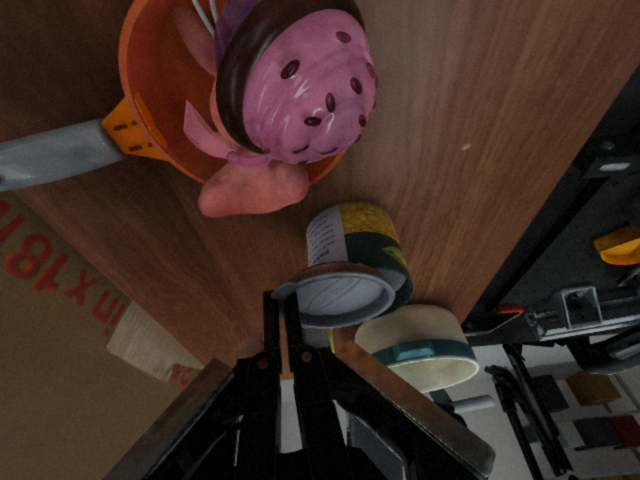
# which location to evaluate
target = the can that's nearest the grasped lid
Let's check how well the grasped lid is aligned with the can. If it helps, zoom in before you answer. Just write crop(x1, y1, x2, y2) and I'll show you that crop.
crop(170, 70, 510, 410)
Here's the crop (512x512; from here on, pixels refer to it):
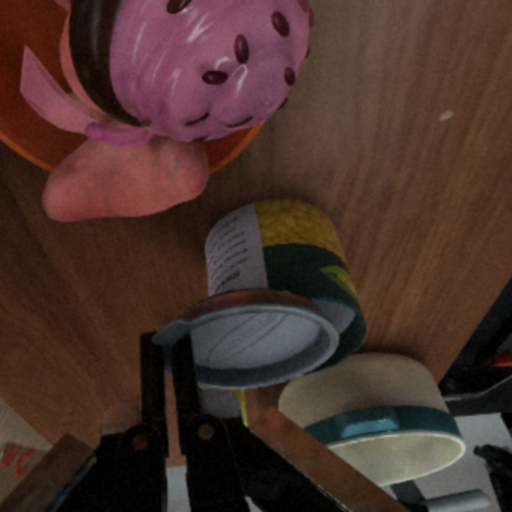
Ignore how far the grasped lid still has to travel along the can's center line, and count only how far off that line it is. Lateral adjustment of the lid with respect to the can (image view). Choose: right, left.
Right
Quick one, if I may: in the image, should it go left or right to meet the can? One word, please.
right
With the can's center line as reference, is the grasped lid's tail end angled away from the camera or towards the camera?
Away
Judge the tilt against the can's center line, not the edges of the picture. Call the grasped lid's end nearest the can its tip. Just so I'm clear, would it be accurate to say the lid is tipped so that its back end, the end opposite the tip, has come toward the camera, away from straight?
No
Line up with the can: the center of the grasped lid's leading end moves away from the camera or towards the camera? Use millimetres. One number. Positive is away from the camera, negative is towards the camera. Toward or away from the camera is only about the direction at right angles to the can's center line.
+18.3
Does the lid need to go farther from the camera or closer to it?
Farther from the camera, by 18.3 mm.
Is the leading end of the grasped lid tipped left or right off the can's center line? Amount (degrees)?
0°
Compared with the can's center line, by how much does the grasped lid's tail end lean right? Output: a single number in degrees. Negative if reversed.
0
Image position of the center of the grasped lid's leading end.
(246, 332)
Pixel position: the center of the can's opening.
(289, 342)
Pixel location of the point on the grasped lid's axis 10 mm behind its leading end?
(249, 356)
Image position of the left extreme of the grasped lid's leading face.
(169, 344)
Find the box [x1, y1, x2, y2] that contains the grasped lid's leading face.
[166, 285, 325, 367]
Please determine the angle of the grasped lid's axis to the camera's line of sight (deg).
60°
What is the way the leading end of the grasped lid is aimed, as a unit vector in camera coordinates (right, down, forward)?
[-0.08, -0.76, 0.64]
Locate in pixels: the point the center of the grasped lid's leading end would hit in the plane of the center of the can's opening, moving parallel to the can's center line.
(245, 325)
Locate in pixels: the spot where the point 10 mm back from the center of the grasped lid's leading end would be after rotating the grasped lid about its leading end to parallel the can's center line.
(249, 355)
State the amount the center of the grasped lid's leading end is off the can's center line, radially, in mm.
24.4 mm
